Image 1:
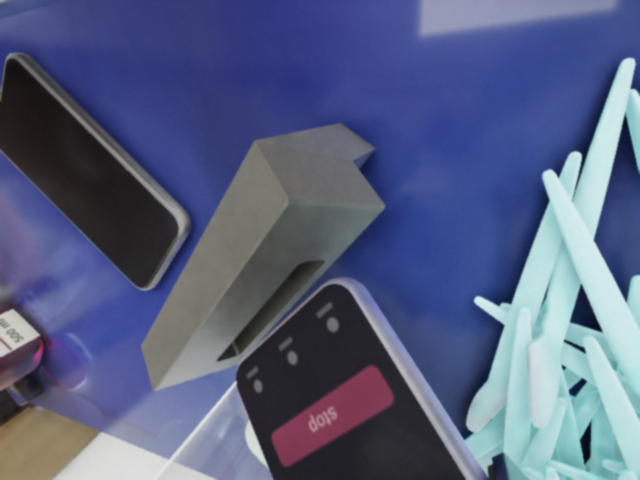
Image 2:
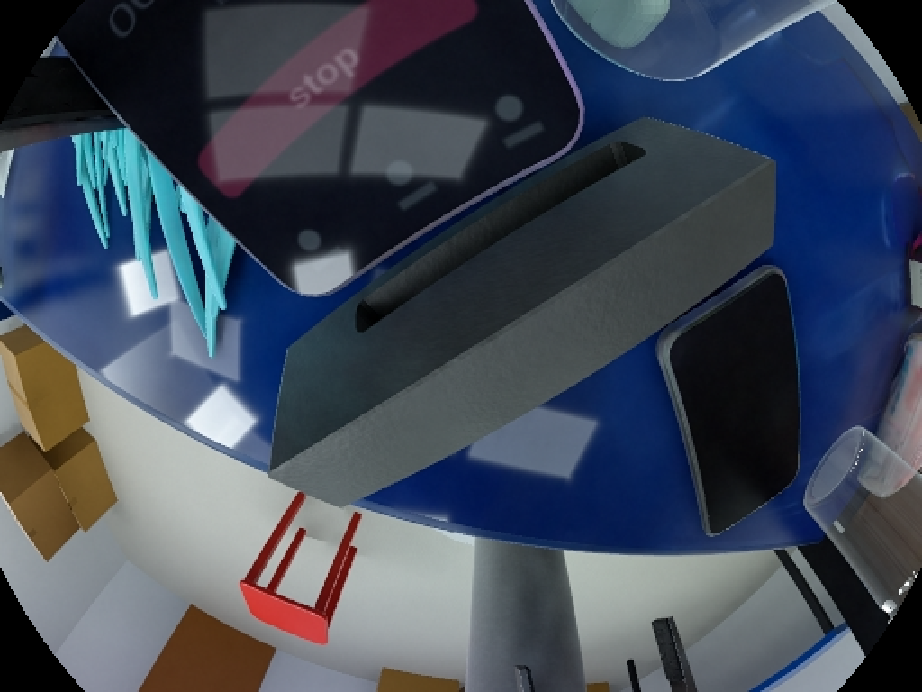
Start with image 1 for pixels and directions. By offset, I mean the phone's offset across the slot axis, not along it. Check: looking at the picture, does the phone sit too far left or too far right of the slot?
Too far right

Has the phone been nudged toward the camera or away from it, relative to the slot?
Toward it

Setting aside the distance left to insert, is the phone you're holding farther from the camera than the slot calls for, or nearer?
Nearer

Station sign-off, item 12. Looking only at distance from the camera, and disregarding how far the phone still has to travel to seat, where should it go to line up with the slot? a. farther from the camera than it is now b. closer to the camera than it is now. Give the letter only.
a
